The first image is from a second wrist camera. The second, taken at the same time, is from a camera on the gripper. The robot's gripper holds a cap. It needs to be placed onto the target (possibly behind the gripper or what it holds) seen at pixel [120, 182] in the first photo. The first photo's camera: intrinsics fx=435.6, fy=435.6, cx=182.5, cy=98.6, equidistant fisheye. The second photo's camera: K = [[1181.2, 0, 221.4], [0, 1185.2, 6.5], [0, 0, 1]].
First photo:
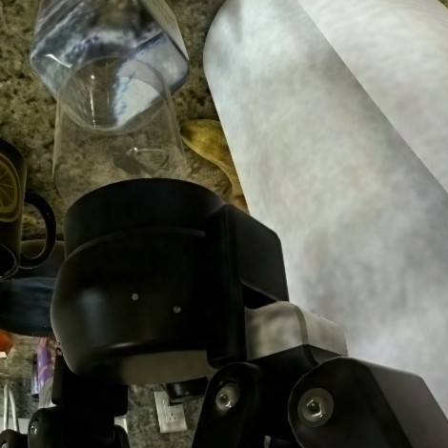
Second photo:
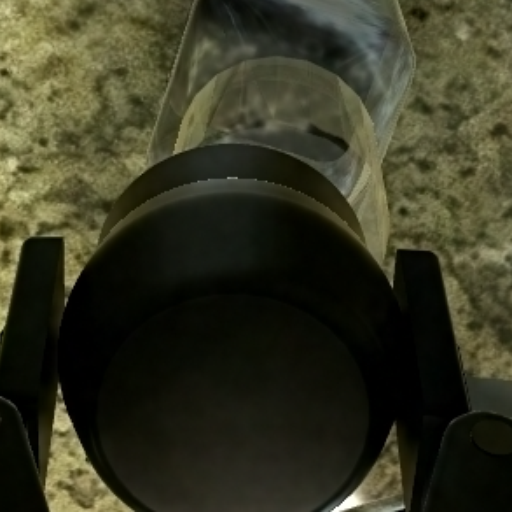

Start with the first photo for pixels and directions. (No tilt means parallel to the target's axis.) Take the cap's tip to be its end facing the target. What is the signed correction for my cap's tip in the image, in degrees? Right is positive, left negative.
-2°

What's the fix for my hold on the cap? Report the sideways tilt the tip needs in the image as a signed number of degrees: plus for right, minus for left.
-2°

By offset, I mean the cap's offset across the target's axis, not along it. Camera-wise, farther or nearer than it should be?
Nearer

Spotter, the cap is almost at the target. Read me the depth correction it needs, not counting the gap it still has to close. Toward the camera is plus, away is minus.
-3.8 mm

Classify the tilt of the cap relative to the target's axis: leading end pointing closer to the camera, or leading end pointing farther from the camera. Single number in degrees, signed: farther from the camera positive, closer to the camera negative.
-2

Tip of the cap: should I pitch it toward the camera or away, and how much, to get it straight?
Away, 2°

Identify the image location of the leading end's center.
(146, 226)

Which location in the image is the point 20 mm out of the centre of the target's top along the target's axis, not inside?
(125, 234)

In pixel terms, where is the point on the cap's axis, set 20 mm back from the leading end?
(152, 290)

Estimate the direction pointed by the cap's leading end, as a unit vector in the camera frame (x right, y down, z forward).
[-0.13, -0.68, 0.73]

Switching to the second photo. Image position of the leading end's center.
(231, 270)

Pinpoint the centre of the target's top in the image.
(273, 231)

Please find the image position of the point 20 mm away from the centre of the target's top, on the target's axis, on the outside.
(271, 282)

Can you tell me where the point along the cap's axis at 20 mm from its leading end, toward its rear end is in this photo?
(232, 331)

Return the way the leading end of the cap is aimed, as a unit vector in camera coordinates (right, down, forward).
[0.00, -0.27, 0.96]

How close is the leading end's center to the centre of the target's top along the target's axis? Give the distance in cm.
2.04 cm

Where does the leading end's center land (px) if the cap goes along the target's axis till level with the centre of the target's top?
(237, 219)

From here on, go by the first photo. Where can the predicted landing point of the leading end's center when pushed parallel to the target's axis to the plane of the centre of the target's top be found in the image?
(139, 173)

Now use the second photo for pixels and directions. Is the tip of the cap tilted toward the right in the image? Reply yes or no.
no

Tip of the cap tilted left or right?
Left
